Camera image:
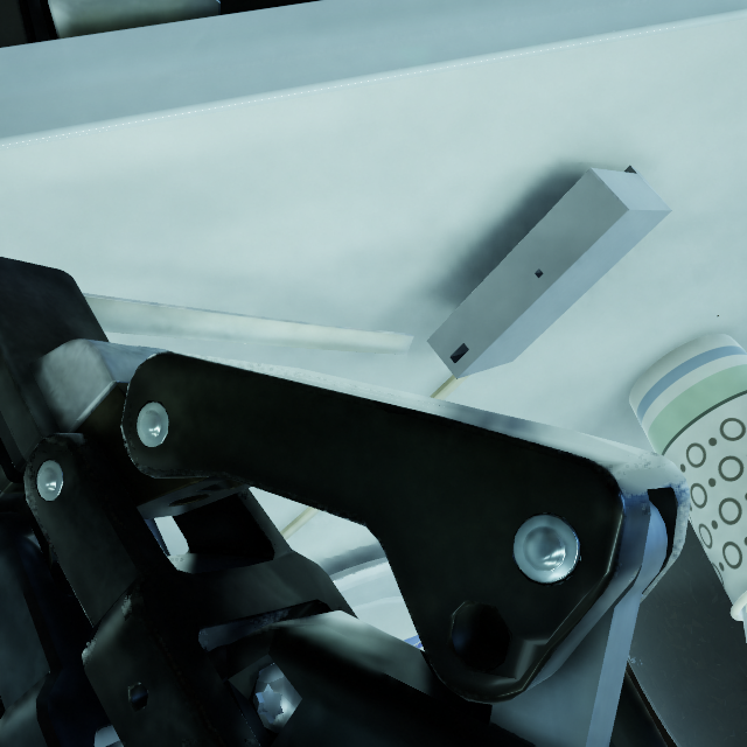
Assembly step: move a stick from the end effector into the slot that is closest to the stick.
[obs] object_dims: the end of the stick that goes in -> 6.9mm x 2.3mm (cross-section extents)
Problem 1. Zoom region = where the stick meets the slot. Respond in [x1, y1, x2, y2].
[340, 250, 480, 390]
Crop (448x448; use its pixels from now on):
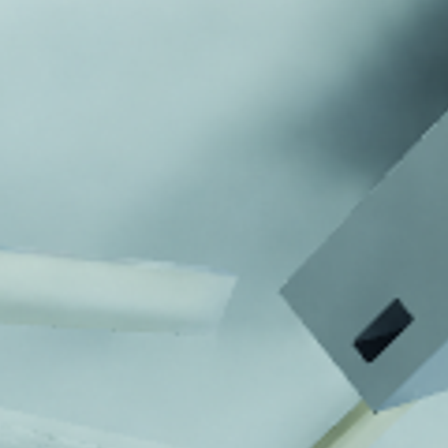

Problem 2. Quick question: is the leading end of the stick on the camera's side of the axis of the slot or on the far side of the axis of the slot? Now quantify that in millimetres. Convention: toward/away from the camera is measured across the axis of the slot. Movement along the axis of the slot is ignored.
Camera's side, 2.2 mm

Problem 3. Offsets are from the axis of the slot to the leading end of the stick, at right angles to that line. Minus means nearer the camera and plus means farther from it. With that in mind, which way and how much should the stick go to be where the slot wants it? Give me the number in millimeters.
+2.2 mm

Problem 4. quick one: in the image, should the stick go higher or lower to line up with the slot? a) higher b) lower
b

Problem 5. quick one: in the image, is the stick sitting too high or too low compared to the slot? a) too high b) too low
a

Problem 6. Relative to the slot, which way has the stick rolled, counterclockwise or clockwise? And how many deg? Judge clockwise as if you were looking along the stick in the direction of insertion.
Counterclockwise, 26 degrees

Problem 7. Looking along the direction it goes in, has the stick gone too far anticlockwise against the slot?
Yes

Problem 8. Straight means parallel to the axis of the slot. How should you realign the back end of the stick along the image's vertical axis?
Tilt it down

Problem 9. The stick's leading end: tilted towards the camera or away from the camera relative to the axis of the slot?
Away

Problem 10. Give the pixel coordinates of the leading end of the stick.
(216, 302)

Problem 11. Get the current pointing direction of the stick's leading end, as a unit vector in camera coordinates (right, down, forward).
[0.50, 0.02, 0.87]

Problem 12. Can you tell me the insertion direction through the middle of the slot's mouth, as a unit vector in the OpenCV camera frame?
[0.57, -0.15, 0.81]

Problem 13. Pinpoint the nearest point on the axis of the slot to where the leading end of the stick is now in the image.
(215, 375)

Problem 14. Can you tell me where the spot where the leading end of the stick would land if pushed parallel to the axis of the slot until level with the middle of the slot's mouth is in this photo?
(384, 264)
